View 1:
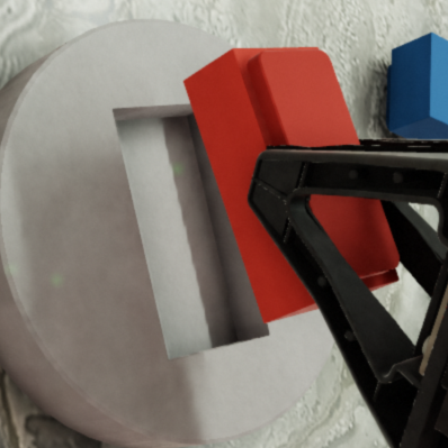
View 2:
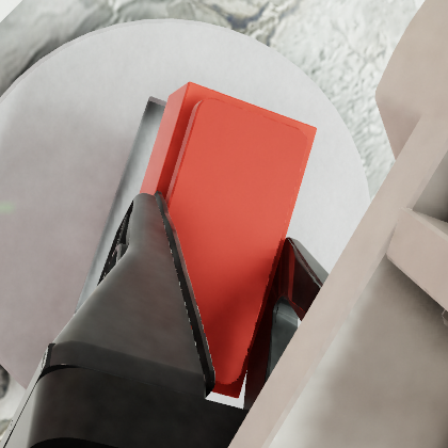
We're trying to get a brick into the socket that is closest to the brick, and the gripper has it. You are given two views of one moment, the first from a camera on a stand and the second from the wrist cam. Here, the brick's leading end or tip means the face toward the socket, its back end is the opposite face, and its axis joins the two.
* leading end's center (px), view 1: [266, 193]
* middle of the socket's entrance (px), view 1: [193, 225]
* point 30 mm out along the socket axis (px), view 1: [263, 201]
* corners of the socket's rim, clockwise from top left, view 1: [112, 108], [216, 102], [270, 335], [168, 360]
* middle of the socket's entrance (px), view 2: [170, 233]
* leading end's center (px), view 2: [192, 239]
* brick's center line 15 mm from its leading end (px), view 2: [209, 241]
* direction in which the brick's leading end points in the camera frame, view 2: [-0.24, -0.01, 0.97]
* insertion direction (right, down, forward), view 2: [-0.14, -0.09, 0.99]
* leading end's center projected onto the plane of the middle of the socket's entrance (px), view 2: [175, 228]
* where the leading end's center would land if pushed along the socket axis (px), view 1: [194, 218]

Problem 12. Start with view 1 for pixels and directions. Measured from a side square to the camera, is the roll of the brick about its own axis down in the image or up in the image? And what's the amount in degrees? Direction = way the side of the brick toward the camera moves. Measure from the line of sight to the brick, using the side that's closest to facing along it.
12° up

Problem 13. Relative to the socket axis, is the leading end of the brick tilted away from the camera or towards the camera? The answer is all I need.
towards

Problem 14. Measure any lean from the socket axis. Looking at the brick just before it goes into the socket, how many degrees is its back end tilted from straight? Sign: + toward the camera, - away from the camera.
-5°

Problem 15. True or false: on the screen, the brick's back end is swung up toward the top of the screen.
True

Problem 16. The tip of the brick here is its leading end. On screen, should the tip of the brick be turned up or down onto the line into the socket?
up

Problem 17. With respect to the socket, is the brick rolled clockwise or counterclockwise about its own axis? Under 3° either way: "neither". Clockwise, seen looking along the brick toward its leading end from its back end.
neither

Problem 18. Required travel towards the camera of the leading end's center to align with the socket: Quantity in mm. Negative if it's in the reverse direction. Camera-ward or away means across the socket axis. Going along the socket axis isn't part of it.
1.2

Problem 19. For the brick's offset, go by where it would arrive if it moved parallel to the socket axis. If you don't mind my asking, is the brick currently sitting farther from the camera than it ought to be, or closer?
farther

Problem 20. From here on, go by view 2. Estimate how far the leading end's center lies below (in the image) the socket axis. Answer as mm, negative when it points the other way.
-1.4

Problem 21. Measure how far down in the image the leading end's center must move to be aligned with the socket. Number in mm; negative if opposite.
1.4
